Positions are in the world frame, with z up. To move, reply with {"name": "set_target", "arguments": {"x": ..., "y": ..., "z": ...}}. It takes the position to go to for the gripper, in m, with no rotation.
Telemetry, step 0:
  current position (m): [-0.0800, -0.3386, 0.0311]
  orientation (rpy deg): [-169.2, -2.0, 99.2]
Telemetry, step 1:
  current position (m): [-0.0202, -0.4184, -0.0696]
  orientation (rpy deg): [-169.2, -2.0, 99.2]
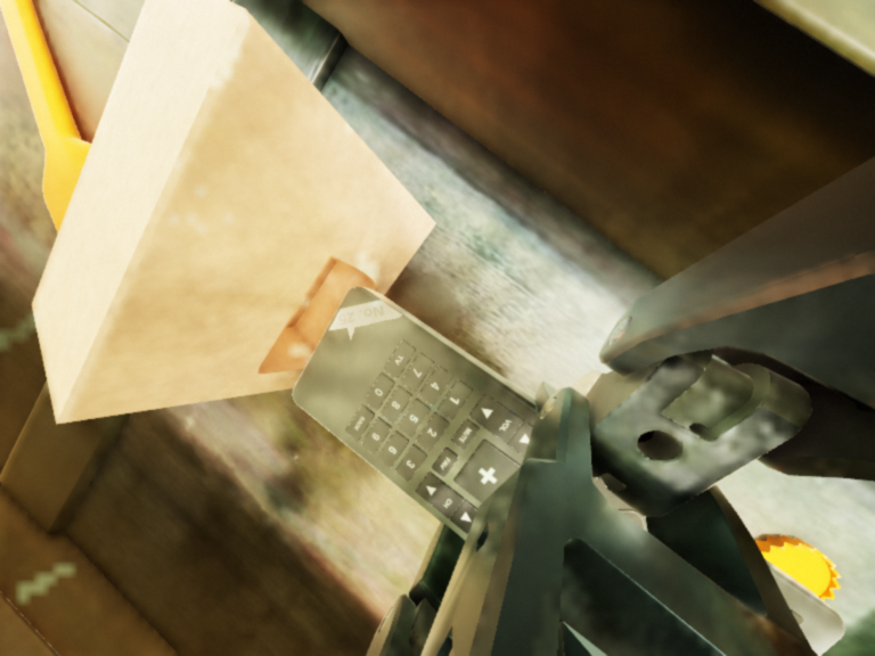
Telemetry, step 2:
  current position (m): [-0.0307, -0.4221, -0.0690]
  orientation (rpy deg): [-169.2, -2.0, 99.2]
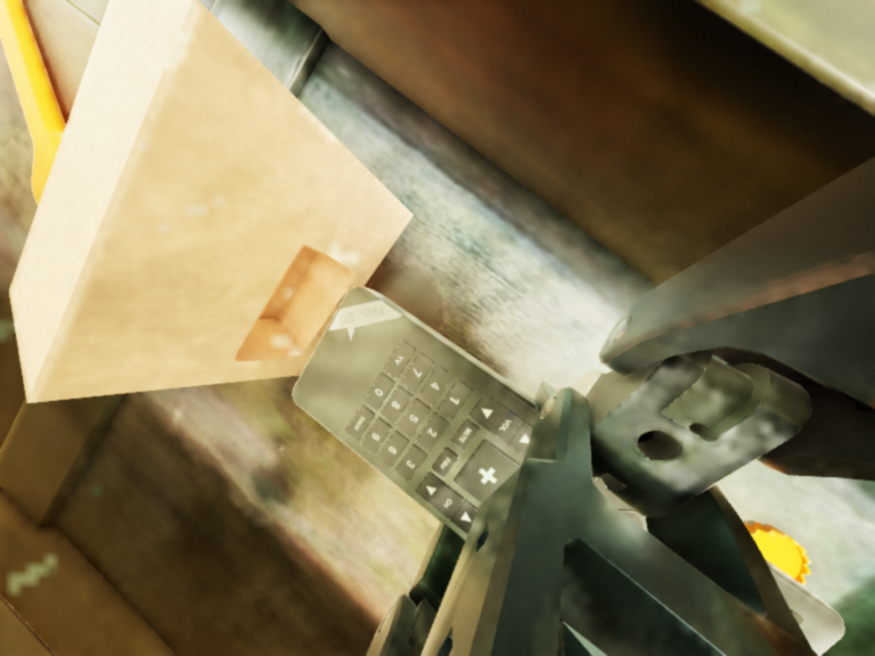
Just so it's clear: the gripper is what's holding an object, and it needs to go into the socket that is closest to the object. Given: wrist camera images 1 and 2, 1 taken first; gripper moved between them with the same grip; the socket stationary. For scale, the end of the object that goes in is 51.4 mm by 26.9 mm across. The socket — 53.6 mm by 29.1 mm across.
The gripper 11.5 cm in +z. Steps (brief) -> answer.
Now at [-0.0307, -0.4221, -0.0690]
Move by [0.0000, 0.0000, 0.1150]
x: -0.0307 + 0.0000 = -0.0307
y: -0.4221 + 0.0000 = -0.4221
z: -0.0690 + 0.1150 = 0.0460
Final answer: {"name": "set_target", "arguments": {"x": -0.0307, "y": -0.4221, "z": 0.0460}}

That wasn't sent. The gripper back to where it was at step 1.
{"name": "set_target", "arguments": {"x": -0.0202, "y": -0.4184, "z": -0.0696}}

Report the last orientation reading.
[-169.2, -2.0, 99.2]
